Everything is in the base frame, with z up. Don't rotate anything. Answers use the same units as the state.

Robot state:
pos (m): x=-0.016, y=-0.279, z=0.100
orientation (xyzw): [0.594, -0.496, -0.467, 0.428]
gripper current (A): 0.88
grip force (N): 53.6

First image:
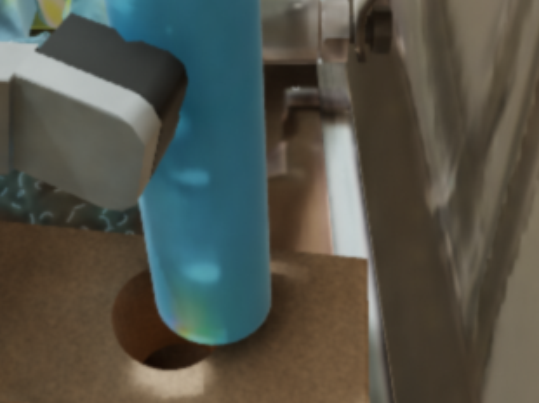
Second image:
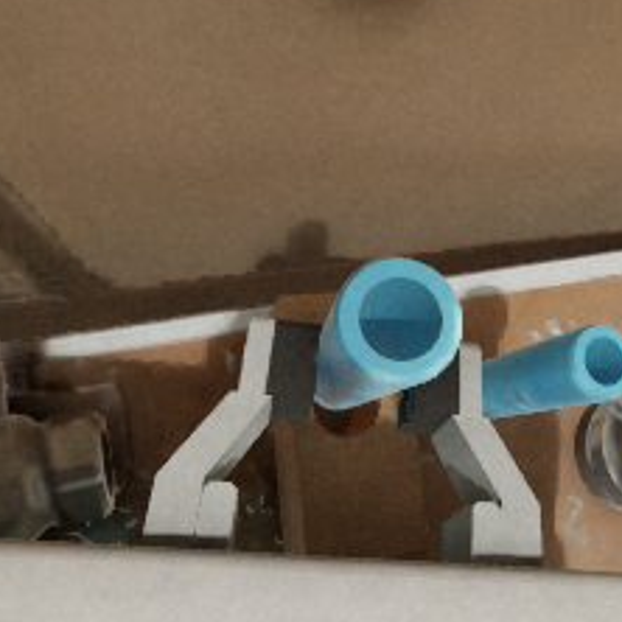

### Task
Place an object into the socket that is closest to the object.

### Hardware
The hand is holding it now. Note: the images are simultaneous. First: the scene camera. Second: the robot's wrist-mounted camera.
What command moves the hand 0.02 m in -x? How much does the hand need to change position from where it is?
x=-0.020, y=0.000, z=0.000
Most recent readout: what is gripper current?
0.88 A
